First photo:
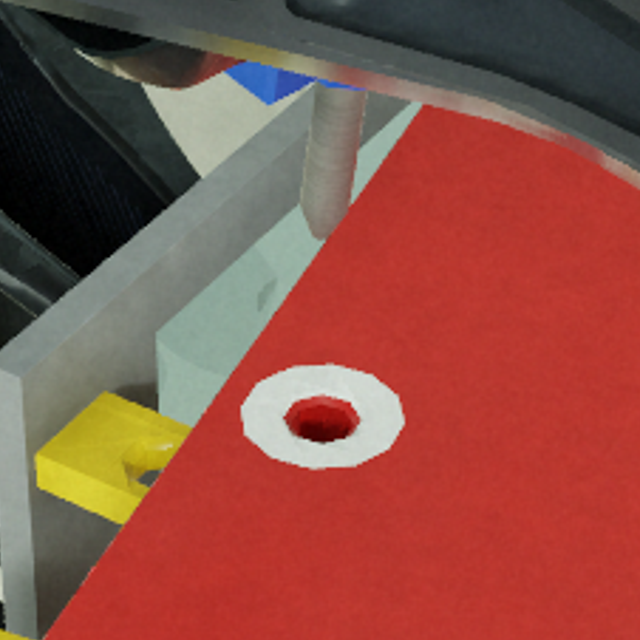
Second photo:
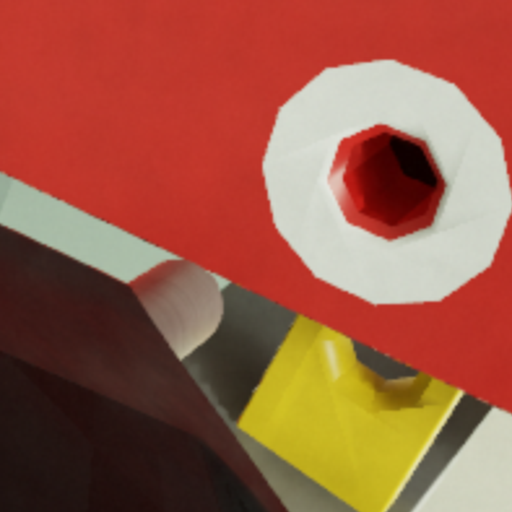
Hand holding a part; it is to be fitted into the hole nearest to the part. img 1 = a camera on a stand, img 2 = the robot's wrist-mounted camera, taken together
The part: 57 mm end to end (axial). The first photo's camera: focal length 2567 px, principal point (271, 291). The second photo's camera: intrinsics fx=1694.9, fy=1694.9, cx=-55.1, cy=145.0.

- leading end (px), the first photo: (320, 235)
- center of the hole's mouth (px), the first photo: (322, 415)
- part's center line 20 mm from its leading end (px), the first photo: (338, 107)
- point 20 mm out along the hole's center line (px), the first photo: (324, 287)
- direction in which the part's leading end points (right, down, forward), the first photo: [-0.10, 0.72, 0.68]
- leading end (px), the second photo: (204, 285)
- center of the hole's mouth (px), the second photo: (382, 184)
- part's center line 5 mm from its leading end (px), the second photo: (180, 302)
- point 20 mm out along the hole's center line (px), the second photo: (286, 260)
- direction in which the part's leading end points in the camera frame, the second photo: [0.46, -0.16, 0.87]
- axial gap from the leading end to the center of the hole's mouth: 24.5 mm
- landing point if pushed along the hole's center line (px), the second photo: (331, 190)
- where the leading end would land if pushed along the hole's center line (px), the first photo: (317, 393)

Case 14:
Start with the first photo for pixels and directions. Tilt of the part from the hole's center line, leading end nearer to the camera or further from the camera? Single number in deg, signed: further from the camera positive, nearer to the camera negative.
7

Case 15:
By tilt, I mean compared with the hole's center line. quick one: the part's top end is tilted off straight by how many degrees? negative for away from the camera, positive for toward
+7°

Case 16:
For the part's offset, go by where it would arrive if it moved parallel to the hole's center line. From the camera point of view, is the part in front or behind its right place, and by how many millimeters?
Behind, 4.4 mm

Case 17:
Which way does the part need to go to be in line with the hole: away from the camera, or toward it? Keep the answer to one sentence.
It needs to go toward the camera.

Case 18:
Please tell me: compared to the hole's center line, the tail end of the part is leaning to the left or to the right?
right

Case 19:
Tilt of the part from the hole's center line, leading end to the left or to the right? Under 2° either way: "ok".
left
